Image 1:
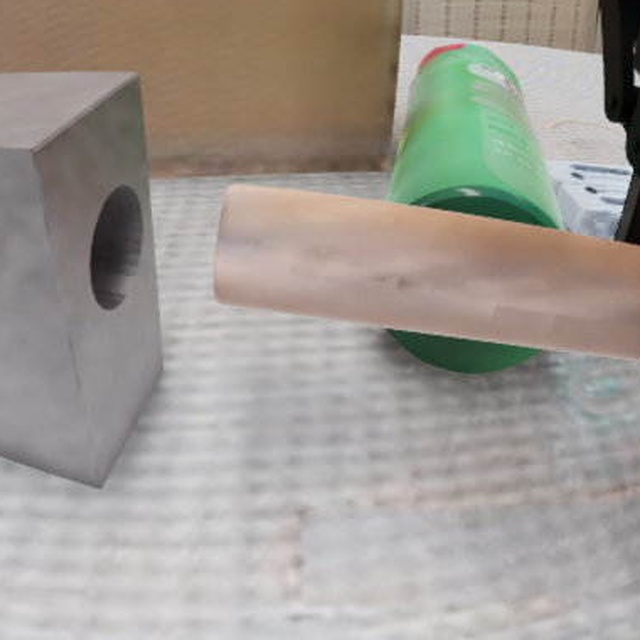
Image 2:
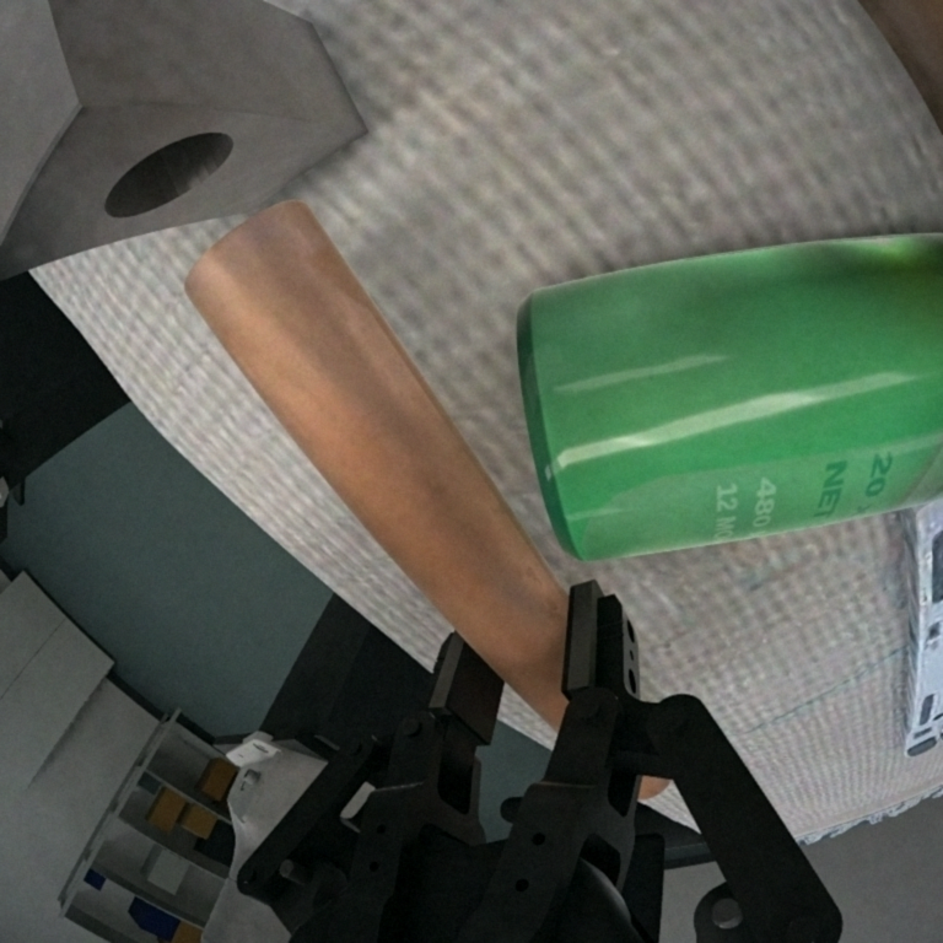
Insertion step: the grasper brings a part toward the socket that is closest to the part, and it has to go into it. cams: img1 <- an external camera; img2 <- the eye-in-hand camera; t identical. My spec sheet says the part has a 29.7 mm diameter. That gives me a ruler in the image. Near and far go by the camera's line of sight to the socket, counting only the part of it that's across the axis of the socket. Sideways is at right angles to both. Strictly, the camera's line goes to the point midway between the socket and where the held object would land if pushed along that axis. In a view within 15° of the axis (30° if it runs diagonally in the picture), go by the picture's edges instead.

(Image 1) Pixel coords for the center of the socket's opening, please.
(118, 248)
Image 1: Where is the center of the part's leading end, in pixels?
(222, 243)
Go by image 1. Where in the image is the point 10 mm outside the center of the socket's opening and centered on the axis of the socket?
(157, 253)
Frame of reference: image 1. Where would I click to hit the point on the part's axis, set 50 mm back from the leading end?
(425, 270)
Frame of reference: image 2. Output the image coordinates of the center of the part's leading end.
(241, 241)
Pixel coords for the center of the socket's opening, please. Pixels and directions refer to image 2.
(169, 176)
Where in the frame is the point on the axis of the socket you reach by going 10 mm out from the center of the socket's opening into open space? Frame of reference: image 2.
(186, 213)
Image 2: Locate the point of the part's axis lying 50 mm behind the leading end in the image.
(379, 436)
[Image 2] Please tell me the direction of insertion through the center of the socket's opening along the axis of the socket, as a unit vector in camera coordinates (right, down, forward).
[-0.40, -0.81, -0.42]
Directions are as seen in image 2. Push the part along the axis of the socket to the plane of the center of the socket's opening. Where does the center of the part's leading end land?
(197, 150)
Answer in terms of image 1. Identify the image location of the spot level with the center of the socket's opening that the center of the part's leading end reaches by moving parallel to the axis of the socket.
(133, 231)
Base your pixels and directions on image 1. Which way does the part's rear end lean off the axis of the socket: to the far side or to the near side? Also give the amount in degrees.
far side, 7 deg
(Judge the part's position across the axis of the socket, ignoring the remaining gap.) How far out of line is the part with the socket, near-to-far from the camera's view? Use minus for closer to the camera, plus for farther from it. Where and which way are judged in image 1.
+8 mm
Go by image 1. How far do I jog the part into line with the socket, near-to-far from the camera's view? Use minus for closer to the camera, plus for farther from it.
-8 mm
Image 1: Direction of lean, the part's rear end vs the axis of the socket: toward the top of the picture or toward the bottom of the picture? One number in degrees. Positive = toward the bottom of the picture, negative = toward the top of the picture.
-1
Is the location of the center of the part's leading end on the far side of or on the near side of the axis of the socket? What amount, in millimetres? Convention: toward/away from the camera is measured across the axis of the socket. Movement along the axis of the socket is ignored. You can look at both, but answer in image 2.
near side, 5 mm
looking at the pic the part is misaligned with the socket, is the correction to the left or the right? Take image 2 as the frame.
to the left
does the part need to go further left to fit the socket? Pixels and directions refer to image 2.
yes
